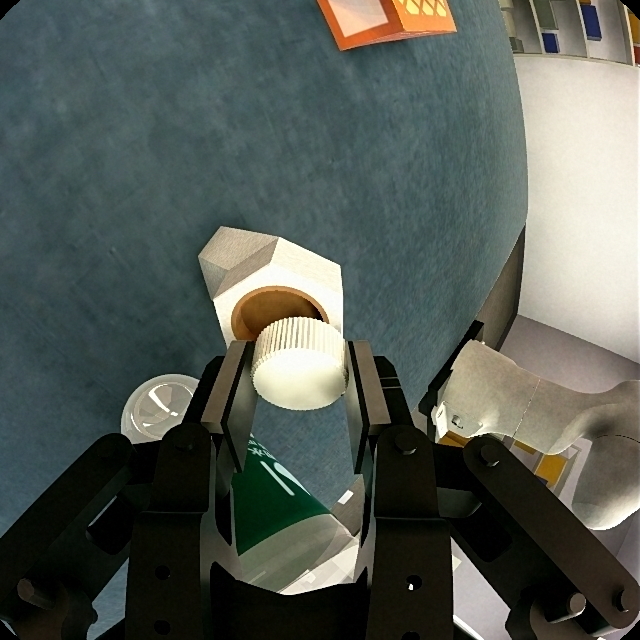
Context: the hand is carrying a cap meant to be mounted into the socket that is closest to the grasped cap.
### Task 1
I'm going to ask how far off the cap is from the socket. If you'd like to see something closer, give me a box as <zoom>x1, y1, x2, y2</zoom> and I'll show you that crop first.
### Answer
<zoom>230, 240, 430, 440</zoom>
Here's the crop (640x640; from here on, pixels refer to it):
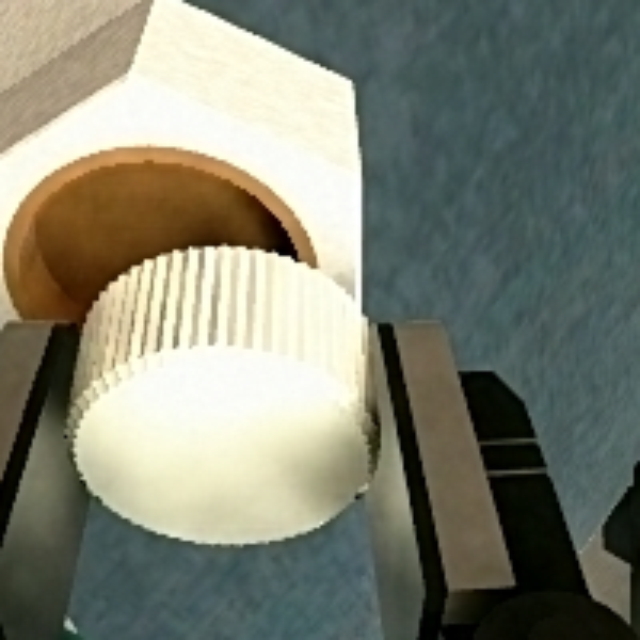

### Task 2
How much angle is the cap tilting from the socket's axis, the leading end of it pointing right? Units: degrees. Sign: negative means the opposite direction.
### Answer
-1
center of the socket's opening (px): [158, 283]
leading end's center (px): [227, 359]
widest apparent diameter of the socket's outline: 285 px
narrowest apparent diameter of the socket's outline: 220 px
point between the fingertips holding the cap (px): [224, 432]
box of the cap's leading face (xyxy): [82, 245, 375, 450]
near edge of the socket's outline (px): [172, 163]
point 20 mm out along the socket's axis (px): [136, 410]
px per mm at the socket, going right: 8.7
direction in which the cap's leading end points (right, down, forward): [0.00, -0.64, 0.77]
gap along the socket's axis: 11.8 mm
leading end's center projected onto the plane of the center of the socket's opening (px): [233, 287]
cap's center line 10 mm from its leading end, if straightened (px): [221, 429]
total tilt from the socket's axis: 3°
